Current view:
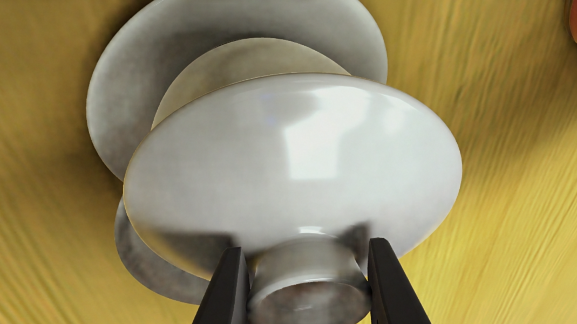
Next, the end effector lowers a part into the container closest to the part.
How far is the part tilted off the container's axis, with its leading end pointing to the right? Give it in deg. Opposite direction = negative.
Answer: 13
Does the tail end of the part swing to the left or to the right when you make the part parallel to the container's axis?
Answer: Right
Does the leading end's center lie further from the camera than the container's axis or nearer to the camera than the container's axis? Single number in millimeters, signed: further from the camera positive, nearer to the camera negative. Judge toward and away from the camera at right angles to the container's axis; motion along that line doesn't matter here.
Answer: -19.8
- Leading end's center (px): (298, 197)
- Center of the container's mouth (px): (289, 213)
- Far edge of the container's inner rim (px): (319, 282)
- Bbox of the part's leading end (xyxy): [124, 68, 460, 281]
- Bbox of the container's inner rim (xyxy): [128, 90, 430, 301]
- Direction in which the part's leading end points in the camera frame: [-0.13, -0.78, 0.61]
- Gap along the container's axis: 11.4 mm
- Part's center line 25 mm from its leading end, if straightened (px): (336, 288)
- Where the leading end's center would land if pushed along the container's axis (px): (283, 162)
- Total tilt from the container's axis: 13 degrees
